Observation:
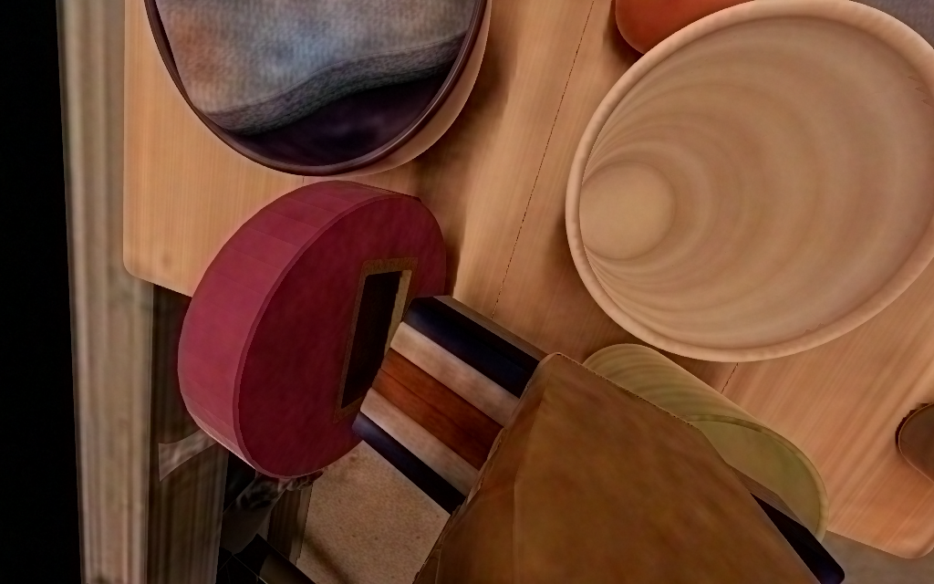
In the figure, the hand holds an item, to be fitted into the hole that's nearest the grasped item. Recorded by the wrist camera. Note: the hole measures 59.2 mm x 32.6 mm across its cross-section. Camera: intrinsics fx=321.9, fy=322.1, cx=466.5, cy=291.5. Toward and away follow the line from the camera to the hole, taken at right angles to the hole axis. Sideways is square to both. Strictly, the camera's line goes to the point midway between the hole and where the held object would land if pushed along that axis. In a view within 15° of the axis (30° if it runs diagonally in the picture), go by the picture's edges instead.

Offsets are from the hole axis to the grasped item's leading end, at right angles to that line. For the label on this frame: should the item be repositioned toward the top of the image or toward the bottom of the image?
Top
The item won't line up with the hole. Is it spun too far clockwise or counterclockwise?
It's spun 6° too far clockwise.
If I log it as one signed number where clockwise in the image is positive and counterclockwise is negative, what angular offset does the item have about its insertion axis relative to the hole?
6°
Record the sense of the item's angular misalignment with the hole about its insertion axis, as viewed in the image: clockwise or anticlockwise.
clockwise
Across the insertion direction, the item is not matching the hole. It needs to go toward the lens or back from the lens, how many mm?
Back from the lens, 7 mm.
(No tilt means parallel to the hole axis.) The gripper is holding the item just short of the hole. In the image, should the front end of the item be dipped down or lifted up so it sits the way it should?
down
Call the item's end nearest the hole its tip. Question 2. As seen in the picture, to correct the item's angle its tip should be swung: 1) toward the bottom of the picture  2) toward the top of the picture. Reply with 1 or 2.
1
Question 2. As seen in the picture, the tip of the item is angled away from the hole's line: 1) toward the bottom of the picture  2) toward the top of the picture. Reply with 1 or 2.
2
